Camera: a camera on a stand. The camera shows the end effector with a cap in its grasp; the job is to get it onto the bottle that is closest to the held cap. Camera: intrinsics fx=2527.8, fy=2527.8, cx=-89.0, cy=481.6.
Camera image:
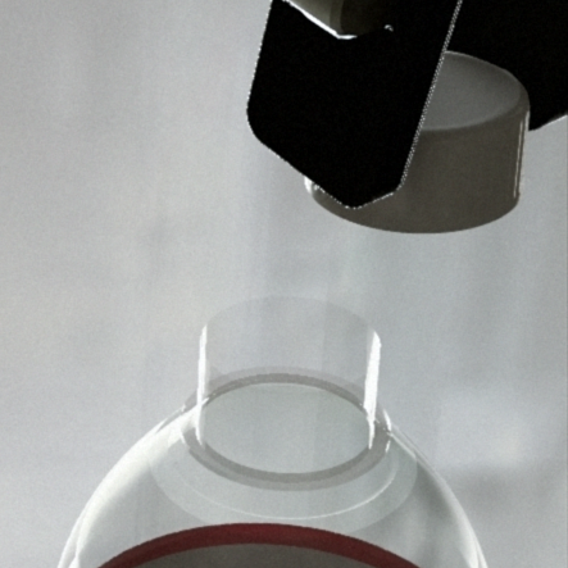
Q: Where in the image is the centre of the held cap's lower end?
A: (414, 182)
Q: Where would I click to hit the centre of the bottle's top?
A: (284, 421)
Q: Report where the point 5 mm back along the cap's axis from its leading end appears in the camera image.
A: (416, 147)
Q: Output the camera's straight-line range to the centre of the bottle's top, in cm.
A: 34.9 cm
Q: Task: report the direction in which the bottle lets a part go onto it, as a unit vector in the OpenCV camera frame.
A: [0.03, 0.80, 0.60]
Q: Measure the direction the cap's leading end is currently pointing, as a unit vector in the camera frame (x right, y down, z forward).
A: [0.04, 0.83, 0.56]
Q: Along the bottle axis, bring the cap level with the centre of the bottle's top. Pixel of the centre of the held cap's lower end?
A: (389, 416)
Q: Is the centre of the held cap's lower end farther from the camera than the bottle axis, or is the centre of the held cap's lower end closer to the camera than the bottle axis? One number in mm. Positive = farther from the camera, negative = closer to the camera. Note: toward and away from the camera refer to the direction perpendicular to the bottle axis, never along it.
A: 3.1
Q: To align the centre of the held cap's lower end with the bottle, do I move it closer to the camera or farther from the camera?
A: closer
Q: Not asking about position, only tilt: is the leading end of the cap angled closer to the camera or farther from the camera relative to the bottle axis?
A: closer
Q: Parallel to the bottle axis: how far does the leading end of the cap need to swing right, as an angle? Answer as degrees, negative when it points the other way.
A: -1
